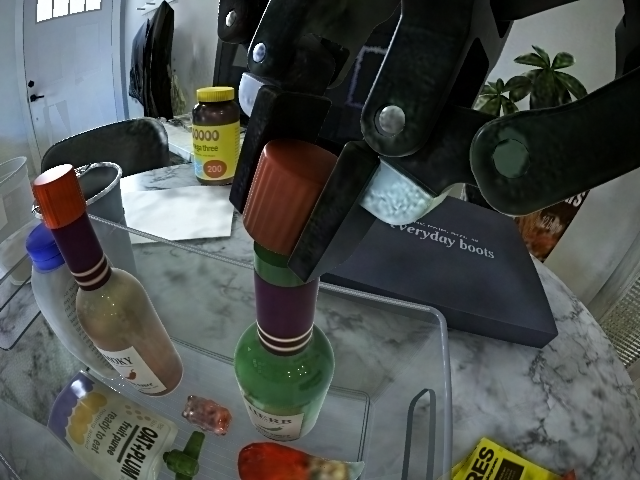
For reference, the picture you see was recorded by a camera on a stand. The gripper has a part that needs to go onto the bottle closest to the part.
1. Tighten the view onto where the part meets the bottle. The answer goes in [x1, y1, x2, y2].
[160, 130, 360, 330]
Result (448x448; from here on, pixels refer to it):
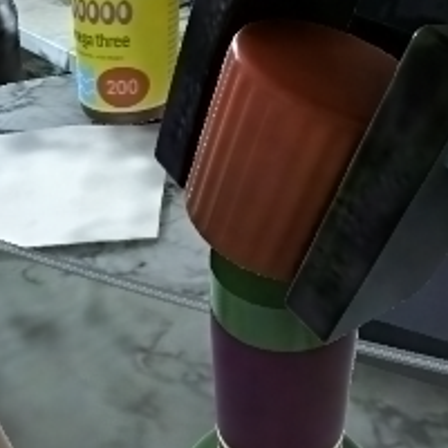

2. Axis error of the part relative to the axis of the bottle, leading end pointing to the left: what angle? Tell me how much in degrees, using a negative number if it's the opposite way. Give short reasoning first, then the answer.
Leading end at (276, 214)
20 mm back along its center line: (334, 79)
If it were straight, that would be at (284, 66)
The difference has a component of 50.6 px to the right
At about 9.16 px/mm, that's 50.6 / 9.16 = 5.5 mm
Its tail end leans asin(5.5 / 20) = 16° that way, so its leading end points to the left
=> 16

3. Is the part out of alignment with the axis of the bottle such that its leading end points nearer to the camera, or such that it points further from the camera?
Further

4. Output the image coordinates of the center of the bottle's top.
(286, 255)

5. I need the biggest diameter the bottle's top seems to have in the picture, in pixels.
155

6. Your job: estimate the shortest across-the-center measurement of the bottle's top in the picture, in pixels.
99

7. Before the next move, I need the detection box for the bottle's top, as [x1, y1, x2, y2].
[209, 210, 364, 309]

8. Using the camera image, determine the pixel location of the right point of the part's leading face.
(363, 238)

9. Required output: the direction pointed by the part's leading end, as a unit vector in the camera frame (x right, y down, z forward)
[-0.38, 0.71, 0.59]

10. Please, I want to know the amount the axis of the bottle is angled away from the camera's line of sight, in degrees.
51

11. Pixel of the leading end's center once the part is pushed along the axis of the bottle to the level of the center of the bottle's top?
(275, 253)
